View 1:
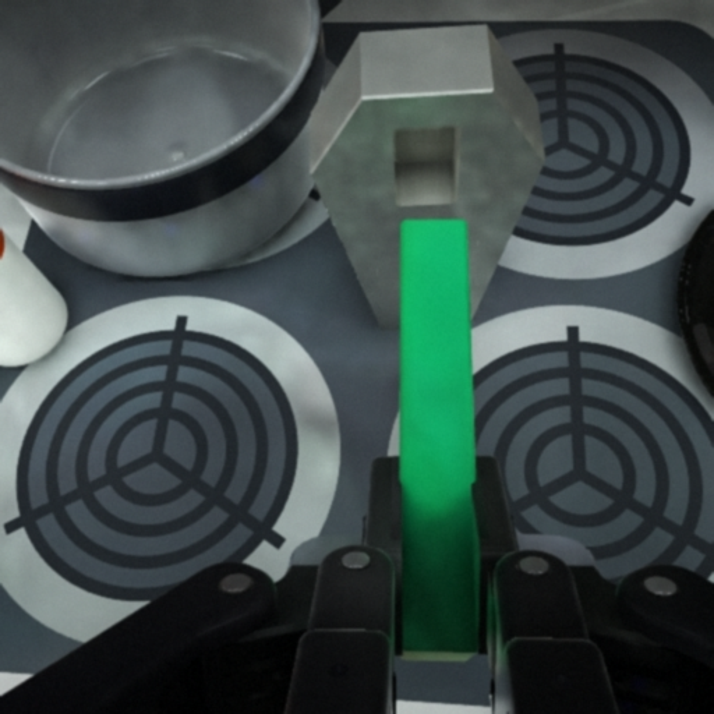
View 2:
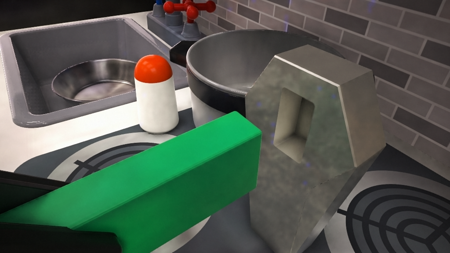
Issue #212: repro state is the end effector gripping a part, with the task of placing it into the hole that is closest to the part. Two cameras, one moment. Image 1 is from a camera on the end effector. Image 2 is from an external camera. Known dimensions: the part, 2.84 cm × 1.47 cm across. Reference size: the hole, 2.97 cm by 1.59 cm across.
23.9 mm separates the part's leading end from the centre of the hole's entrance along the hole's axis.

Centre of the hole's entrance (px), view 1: (426, 168)
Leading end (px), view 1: (431, 250)
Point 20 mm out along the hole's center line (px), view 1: (430, 235)
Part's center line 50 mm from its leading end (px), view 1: (434, 456)
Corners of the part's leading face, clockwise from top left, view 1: (400, 217), (467, 216), (459, 279), (399, 279)
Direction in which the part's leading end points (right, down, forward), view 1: [0.02, -0.92, 0.39]
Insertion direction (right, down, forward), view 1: [-0.01, -0.90, 0.45]
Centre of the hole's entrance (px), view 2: (291, 126)
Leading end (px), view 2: (247, 150)
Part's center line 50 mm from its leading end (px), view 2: (111, 221)
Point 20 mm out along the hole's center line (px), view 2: (255, 145)
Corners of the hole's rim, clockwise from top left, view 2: (282, 86), (315, 104), (300, 164), (272, 144)
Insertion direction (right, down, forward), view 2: [0.78, -0.35, 0.51]
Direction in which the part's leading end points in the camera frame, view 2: [0.81, -0.37, 0.46]
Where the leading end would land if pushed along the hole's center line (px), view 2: (291, 127)
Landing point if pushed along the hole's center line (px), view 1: (426, 168)

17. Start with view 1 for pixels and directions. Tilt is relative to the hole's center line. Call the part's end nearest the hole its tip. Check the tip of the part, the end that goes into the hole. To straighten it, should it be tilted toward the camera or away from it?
Away from it

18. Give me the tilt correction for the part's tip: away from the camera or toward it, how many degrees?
Away from the camera, 3°

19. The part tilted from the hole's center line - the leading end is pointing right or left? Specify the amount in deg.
Right, 2°

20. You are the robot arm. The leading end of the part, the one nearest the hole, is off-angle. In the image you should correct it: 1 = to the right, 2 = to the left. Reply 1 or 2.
2

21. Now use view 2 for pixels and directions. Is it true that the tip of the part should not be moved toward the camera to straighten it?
Yes
